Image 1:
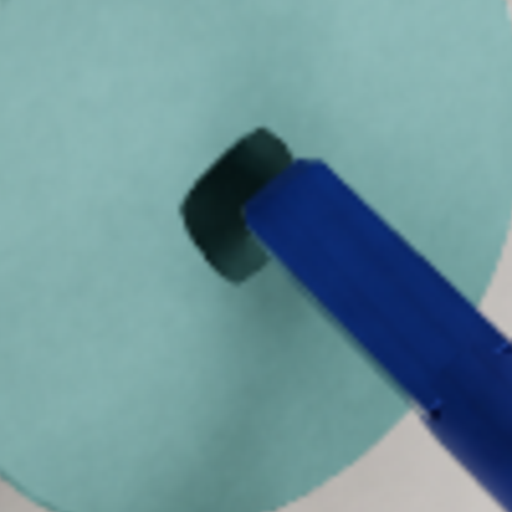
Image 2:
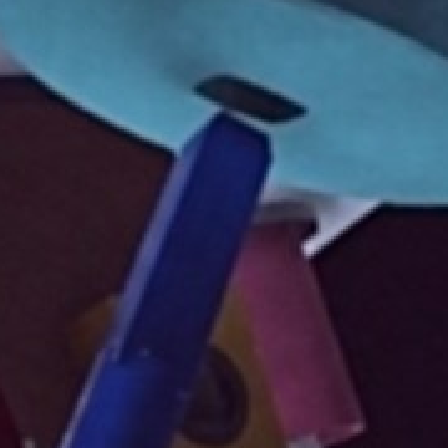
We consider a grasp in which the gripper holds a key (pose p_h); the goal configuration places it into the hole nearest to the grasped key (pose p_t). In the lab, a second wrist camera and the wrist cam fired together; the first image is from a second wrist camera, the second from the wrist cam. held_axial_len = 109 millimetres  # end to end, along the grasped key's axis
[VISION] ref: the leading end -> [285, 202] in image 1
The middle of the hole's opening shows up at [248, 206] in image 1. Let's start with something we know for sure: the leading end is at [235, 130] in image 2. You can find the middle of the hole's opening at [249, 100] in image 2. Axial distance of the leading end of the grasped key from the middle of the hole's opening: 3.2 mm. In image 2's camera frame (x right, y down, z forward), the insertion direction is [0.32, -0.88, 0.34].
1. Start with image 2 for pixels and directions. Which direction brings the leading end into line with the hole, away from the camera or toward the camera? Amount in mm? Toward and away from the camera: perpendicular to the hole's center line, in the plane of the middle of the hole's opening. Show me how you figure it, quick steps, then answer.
Image 2: leading end at [235, 130], hole at [249, 100]
Image 1: leading end at [285, 202], hole at [248, 206]
Let g be the gap along the axis, d the offset away from image 2's camera, and s the offset to the right in image 2
s ≈ -0.5 mm
In image 2 it looks 3.5 mm out along the axis: 0.95 g + 0.31 d = 3.5
In image 1 it looks -1.7 mm across the axis (down is positive): -1.0 d - 0.03 s = -1.7
Solving: g = 3.1 mm, d = 1.7 mm
Answer: 1.7 mm toward
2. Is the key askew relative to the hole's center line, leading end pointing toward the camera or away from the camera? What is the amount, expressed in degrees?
11° away
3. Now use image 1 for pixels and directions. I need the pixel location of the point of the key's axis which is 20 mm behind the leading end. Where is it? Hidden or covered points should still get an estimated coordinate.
[416, 332]
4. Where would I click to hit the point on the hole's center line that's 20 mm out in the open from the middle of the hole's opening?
[395, 287]
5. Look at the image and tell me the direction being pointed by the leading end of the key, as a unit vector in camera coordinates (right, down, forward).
[-0.50, -0.55, 0.67]
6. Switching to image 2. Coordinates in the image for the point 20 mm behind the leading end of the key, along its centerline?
[173, 294]
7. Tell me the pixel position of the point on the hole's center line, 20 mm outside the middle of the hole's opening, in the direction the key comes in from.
[196, 277]
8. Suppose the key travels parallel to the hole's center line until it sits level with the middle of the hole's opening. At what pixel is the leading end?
[243, 103]
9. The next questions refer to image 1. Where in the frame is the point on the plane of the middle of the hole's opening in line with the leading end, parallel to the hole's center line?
[263, 190]
